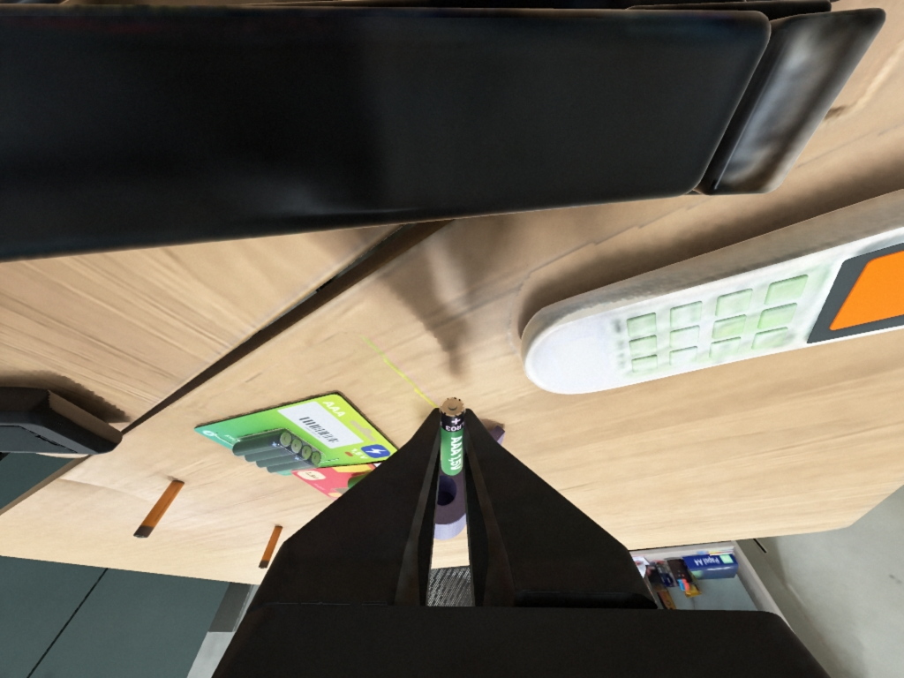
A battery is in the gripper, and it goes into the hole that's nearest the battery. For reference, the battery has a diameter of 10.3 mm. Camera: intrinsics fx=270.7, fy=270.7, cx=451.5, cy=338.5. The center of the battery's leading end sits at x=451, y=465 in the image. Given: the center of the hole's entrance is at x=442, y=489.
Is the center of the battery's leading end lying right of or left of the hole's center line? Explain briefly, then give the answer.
Leading end at x=451, y=465, hole at x=442, y=489
Gap along the axis ≈ 34.6 mm
Pushed straight in, it lands at x=451, y=490
Its miss has a component of 8.1 px right
Scale that way ≈ 1.75 px/mm
Offset = 8.1 / 1.75 = 4.6 mm
=> right

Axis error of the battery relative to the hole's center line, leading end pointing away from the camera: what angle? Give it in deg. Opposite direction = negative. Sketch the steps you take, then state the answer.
If it were straight, the battery would be seen about 22° from end-on
It's seen about 29° from end-on
Its rear end leans 29 - 22 = 7° away from the camera, so its leading end points toward the camera
=> -7

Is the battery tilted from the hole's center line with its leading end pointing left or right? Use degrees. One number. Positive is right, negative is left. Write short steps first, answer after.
Leading end at x=451, y=465
30 mm back along its center line: x=452, y=427
If it were straight, that would be at x=452, y=434
The difference has a component of 0.3 px left
At about 2.41 px/mm, that's 0.3 / 2.41 = 0.1 mm
Its rear end leans asin(0.1 / 30) = 0° that way
=> 0

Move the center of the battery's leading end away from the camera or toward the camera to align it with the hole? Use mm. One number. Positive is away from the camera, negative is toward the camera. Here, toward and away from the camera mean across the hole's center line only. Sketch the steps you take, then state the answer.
Leading end at x=451, y=465, hole at x=442, y=489
Gap along the axis ≈ 34.6 mm
Pushed straight in, it lands at x=451, y=490
Its miss has a component of 1.0 px toward the camera
Scale that way ≈ 1.9 px/mm
Offset = 1.0 / 1.9 = 0.5 mm
=> 0.5

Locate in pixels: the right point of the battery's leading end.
x=462, y=465

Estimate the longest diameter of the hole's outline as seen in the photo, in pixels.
30 px

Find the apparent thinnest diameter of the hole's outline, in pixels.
28 px

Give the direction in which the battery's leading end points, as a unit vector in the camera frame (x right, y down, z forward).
[-0.01, 0.81, 0.59]

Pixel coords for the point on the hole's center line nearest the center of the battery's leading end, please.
x=442, y=464
